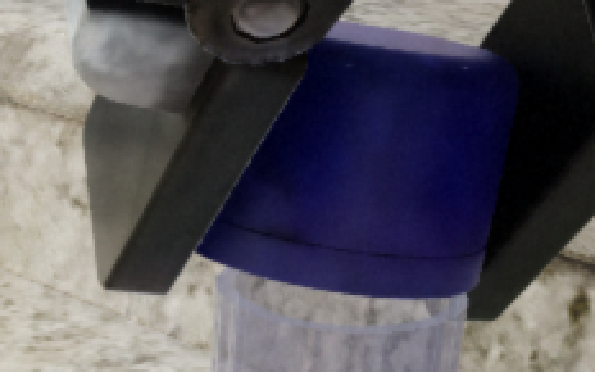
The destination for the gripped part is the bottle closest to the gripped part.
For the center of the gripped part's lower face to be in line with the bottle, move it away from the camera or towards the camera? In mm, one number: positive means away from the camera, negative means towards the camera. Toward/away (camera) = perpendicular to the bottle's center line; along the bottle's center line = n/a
-1.7
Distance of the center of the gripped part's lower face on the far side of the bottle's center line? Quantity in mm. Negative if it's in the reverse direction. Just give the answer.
1.7
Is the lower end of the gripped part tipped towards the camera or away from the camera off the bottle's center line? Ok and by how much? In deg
Towards, 5°
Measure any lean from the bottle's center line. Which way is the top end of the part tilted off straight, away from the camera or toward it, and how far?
Away from the camera, 5 degrees
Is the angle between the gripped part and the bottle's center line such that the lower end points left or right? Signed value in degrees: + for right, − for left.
-6
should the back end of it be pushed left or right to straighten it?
left
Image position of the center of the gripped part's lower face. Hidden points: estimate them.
(323, 255)
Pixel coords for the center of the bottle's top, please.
(340, 288)
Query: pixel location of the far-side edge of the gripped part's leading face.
(325, 225)
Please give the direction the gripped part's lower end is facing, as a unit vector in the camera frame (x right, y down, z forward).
[-0.14, 0.93, 0.35]
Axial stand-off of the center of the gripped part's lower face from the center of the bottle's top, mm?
2.8 mm
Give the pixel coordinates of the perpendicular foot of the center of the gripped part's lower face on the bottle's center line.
(343, 262)
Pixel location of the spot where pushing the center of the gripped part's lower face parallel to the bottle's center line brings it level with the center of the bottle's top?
(320, 281)
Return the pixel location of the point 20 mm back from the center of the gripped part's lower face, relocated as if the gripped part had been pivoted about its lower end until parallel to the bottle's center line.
(341, 55)
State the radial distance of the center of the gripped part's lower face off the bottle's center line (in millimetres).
2.7 mm
